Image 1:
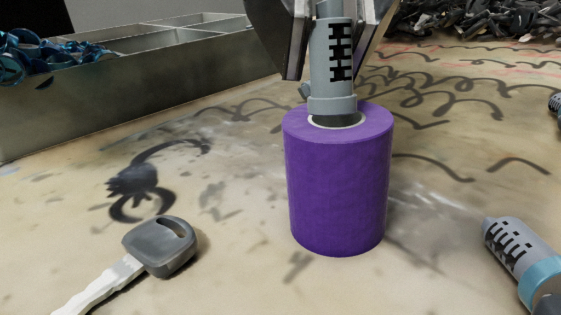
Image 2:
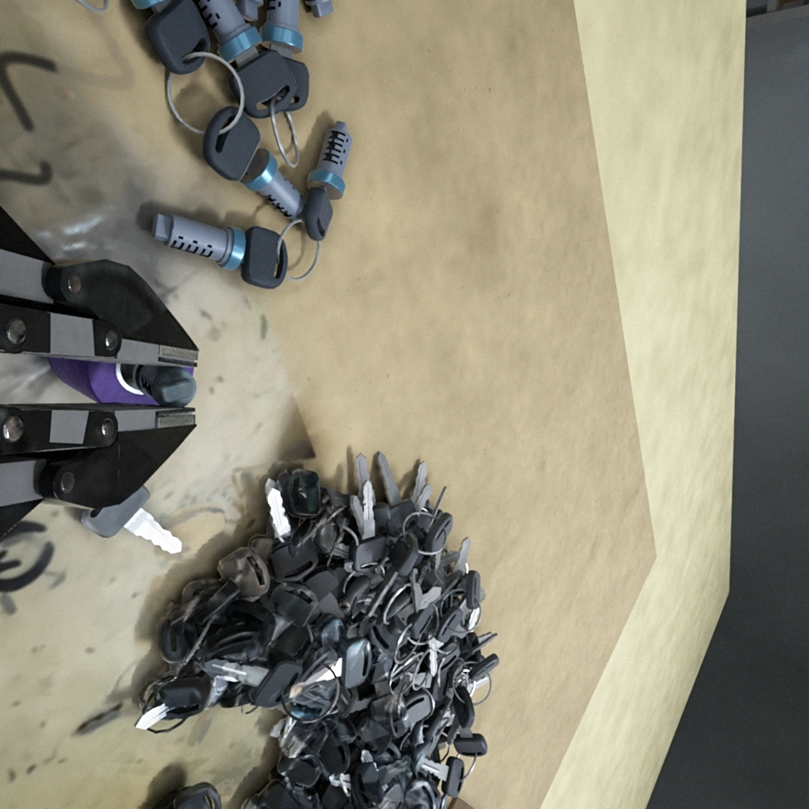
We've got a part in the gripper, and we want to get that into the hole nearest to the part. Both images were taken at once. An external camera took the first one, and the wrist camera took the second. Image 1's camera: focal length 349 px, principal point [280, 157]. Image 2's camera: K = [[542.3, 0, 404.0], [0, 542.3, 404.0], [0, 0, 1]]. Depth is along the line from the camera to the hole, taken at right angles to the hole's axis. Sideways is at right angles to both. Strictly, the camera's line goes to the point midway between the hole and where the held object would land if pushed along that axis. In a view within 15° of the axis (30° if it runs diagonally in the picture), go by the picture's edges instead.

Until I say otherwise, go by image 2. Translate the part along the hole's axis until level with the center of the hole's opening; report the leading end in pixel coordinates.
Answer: [153, 373]
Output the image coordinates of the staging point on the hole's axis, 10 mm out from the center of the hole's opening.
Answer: [158, 373]
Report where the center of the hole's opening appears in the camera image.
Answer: [144, 367]
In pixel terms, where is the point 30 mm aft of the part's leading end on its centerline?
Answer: [177, 391]
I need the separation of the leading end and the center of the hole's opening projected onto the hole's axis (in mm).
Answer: 2.9 mm
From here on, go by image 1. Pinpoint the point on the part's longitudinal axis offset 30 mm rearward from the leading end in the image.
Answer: [329, 4]
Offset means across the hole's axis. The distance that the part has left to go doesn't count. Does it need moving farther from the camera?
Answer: Yes.
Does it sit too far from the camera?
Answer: No.
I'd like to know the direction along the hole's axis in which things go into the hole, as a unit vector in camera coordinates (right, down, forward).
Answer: [0.08, 0.88, 0.48]
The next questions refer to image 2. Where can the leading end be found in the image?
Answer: [156, 374]
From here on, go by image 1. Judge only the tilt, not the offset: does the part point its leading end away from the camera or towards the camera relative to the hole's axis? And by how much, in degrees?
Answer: towards, 13°
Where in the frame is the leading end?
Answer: [332, 112]
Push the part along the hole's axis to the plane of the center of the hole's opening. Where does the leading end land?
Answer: [332, 121]
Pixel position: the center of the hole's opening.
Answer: [336, 117]
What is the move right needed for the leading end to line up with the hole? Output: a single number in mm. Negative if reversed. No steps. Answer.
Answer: 1.2
